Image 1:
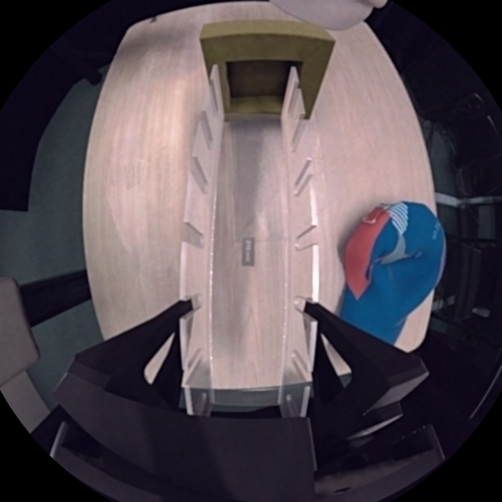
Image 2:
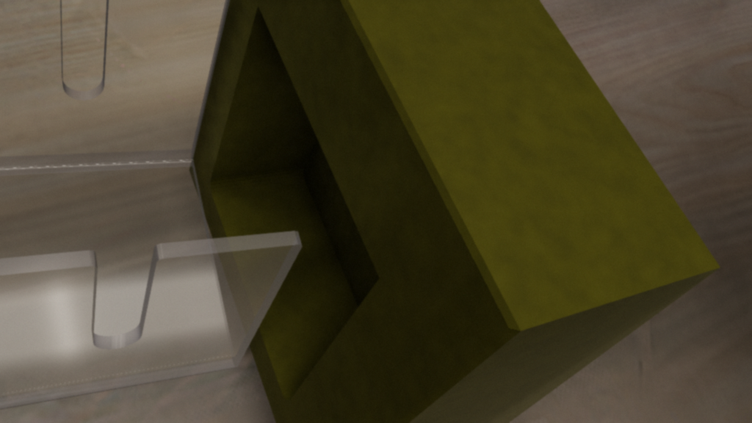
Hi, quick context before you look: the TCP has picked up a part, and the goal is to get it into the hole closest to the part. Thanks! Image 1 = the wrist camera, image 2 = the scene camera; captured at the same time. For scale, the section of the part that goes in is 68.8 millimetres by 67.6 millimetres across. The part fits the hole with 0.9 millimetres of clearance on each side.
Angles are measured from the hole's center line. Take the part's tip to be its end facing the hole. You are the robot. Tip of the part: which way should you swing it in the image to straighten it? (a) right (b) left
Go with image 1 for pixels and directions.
b
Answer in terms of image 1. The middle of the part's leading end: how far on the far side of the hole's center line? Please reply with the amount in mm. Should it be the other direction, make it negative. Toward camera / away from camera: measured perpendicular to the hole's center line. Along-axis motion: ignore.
-2.2
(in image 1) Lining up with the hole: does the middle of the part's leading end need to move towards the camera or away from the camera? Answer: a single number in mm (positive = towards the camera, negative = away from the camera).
-2.2
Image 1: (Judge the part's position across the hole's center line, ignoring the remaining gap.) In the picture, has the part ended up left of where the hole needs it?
Yes
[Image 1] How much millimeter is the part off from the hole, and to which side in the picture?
9.9 mm to the left
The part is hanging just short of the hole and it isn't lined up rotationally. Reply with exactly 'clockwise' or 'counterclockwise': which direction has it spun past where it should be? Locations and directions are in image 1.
clockwise
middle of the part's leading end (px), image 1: [253, 91]
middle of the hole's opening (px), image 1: [263, 88]
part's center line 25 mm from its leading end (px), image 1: [253, 107]
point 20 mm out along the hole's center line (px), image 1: [265, 99]
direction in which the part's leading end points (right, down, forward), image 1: [0.02, -0.99, 0.11]
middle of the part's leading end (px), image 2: [233, 189]
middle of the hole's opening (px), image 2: [273, 220]
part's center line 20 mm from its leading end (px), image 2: [146, 194]
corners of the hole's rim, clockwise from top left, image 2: [258, 5], [379, 278], [286, 405], [208, 186]
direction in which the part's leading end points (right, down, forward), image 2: [0.90, -0.08, 0.43]
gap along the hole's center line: 7.0 mm
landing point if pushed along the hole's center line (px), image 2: [260, 185]
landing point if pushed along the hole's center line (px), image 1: [252, 88]
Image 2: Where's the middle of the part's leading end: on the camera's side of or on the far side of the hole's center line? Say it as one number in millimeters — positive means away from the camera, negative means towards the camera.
4.5
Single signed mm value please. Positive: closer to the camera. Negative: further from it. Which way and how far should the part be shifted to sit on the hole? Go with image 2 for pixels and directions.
4.5
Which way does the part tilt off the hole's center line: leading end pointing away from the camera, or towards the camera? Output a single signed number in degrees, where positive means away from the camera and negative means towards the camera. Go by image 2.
-3.4
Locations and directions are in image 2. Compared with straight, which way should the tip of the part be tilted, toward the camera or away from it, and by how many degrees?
Away from the camera, 3.4°
